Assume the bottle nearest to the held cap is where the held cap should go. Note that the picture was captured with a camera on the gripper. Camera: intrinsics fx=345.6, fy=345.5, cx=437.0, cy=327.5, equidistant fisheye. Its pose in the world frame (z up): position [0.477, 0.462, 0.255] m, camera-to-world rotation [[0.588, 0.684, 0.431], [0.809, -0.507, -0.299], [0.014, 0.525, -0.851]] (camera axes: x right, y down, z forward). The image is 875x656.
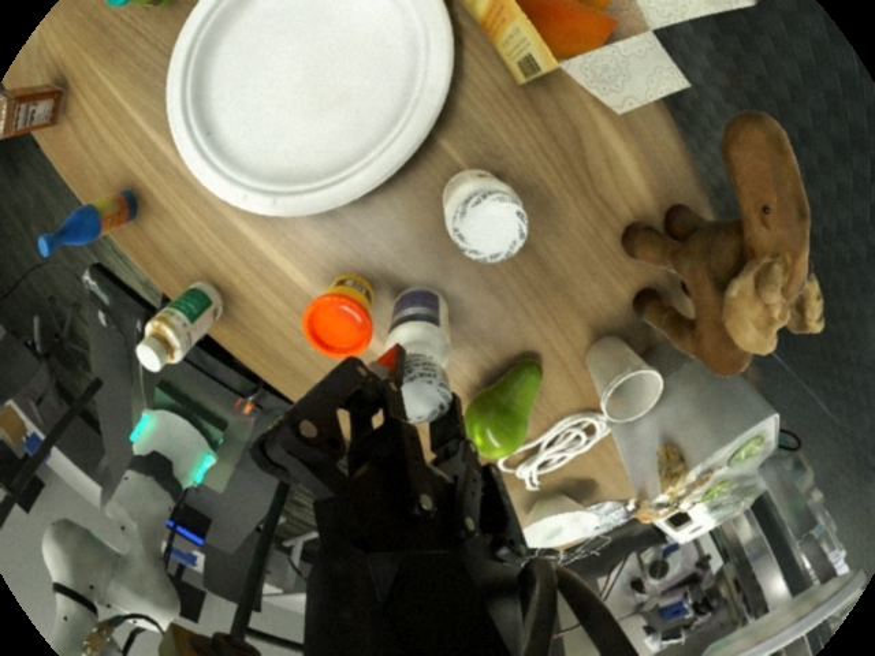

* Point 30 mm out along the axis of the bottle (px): [415, 404]
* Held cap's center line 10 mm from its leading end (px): [416, 391]
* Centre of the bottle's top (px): [416, 371]
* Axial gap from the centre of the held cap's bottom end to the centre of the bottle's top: 15 mm
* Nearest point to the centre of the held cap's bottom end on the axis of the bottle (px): [415, 387]
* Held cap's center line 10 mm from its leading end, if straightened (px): [416, 392]

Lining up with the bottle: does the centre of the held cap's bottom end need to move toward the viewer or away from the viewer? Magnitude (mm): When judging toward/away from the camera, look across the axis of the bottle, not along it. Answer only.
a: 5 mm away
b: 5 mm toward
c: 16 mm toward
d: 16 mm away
a

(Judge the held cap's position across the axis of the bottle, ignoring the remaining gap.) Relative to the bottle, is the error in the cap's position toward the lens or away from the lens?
Toward the lens

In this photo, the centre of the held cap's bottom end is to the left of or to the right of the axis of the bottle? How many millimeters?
0 mm

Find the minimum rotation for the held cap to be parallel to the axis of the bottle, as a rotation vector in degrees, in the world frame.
[1, 1, 0]
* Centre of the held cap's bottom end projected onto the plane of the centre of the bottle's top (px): [417, 365]
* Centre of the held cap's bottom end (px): [416, 380]
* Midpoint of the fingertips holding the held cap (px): [418, 378]

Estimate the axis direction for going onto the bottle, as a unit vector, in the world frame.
[0.00, 0.00, -1.00]
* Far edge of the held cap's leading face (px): [415, 403]

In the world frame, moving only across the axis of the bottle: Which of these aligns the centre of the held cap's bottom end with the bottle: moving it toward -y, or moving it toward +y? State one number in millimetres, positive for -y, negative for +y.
3
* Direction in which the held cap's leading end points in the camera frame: [-0.02, -0.51, 0.86]
